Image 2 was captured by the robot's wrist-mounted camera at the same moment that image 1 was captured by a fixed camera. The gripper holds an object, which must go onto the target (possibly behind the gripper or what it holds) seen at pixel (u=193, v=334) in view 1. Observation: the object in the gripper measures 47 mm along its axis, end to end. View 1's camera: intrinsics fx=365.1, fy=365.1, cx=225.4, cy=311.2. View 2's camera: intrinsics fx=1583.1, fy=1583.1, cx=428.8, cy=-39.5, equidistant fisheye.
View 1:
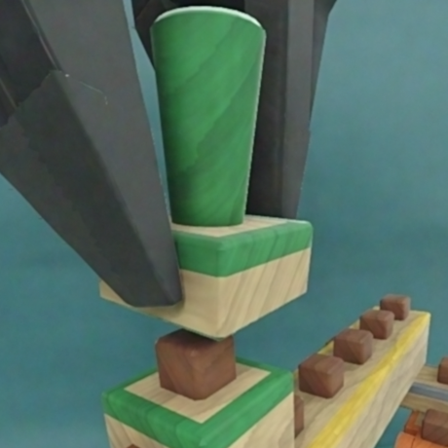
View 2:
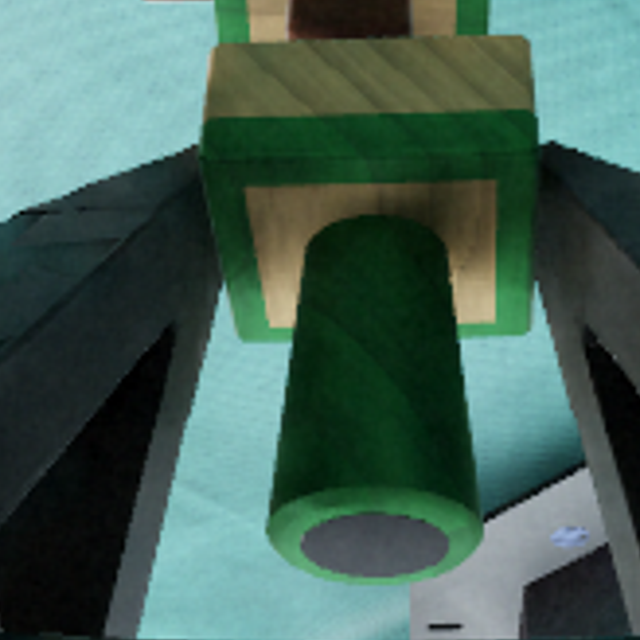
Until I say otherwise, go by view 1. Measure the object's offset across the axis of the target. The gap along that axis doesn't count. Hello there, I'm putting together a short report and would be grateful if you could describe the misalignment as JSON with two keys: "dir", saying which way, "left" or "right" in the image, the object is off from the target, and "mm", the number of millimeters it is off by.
{"dir": "right", "mm": 3.6}
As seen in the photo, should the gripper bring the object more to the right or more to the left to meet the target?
It should bring it more to the left.
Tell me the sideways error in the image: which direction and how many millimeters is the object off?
Right, 3.6 mm
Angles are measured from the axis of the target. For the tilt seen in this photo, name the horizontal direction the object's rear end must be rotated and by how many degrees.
Left, 5°
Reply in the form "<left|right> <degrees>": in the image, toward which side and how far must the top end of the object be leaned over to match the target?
left 5
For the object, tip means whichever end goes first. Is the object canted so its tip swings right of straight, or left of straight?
Left
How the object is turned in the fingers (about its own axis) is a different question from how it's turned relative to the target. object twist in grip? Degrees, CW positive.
-2°
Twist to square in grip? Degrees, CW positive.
+2°
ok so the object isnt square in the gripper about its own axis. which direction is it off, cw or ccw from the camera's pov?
ccw
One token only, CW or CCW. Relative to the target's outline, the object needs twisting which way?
CW
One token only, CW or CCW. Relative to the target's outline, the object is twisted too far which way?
CCW
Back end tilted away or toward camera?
toward
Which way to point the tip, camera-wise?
Toward the camera.
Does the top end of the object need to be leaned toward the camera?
No
